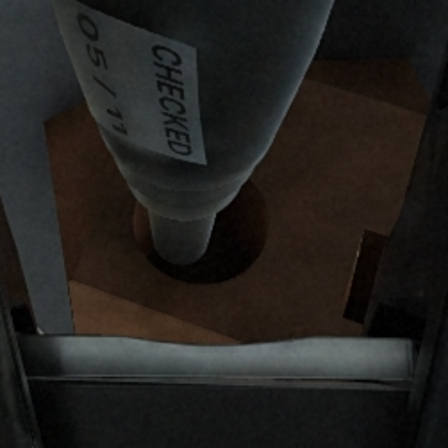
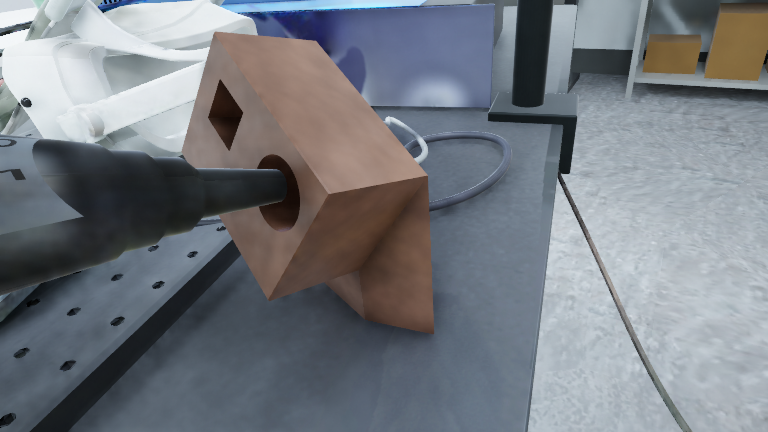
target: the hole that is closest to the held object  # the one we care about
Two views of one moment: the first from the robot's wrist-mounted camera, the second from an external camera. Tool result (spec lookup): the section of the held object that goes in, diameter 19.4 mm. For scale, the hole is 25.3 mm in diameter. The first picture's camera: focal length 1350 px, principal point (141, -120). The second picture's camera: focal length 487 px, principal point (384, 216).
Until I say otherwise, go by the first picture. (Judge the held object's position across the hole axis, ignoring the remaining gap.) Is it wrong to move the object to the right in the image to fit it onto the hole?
No
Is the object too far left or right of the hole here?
left
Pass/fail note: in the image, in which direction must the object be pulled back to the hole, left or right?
Right
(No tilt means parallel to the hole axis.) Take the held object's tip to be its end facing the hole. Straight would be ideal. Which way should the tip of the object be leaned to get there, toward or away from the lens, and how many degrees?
Toward the lens, 3°
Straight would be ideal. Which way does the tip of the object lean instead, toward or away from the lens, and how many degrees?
Away from the lens, 3°
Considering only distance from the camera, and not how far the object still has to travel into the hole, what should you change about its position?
Move it farther from the camera
